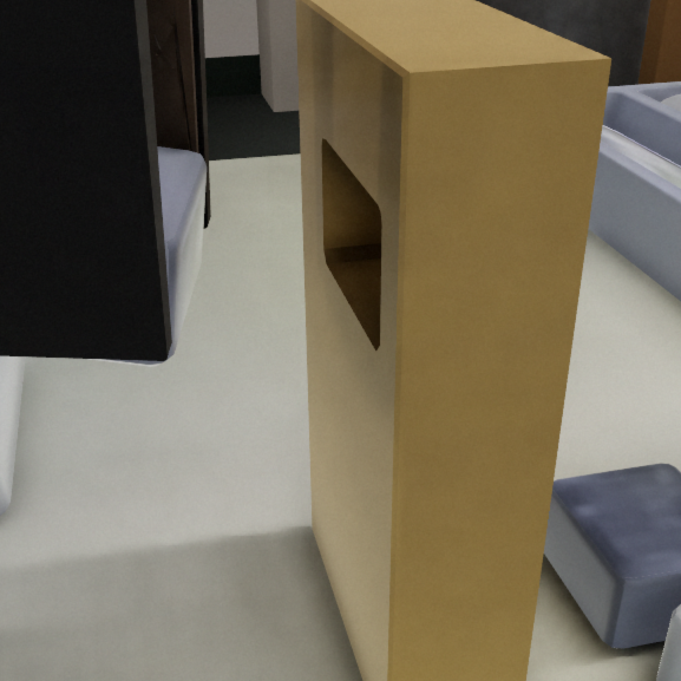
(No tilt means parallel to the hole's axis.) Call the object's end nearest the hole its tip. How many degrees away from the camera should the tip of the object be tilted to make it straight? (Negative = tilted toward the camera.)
9°

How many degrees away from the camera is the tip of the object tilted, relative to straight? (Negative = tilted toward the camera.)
-9°

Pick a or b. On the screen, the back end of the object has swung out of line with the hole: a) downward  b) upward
b

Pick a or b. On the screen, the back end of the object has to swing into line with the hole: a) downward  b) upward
a

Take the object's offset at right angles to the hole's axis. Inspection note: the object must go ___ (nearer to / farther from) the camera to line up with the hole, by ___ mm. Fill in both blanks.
Farther from, 4.5 mm
